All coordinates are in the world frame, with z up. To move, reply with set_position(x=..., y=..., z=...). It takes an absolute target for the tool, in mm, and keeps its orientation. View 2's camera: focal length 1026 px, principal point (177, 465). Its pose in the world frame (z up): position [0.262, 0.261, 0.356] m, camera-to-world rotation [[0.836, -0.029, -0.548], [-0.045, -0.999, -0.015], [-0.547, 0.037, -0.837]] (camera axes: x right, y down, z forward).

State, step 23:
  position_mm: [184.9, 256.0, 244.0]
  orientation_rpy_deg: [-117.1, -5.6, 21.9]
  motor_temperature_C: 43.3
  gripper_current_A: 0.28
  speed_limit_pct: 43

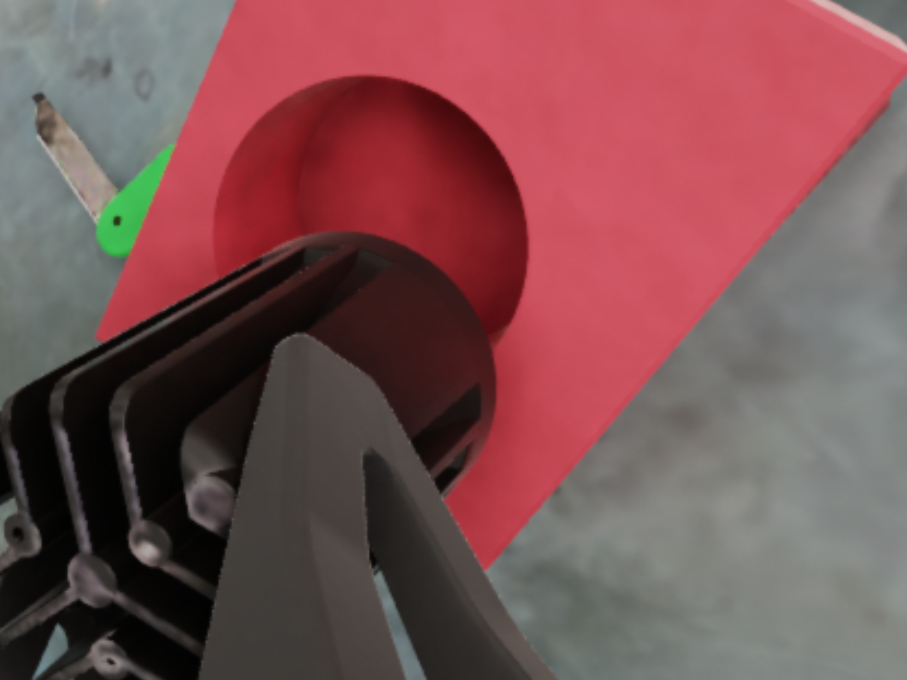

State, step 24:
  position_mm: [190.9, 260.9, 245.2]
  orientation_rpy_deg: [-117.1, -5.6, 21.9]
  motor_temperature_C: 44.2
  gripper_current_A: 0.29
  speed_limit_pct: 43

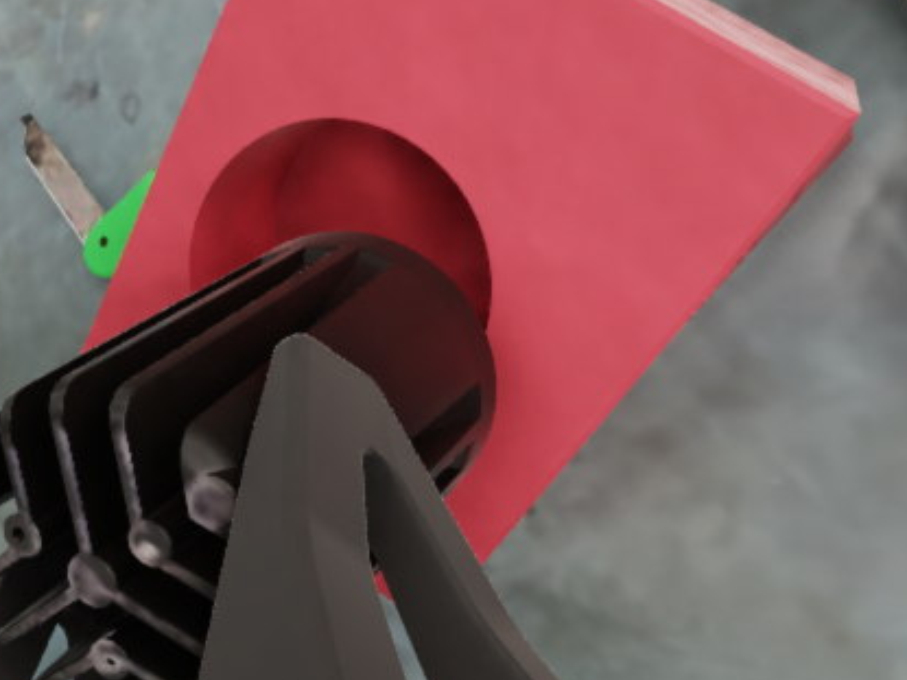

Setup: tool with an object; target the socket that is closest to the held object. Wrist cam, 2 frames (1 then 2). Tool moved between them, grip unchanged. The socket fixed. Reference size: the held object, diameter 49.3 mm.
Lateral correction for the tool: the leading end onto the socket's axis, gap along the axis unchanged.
set_position(x=189.2, y=275.2, z=250.4)
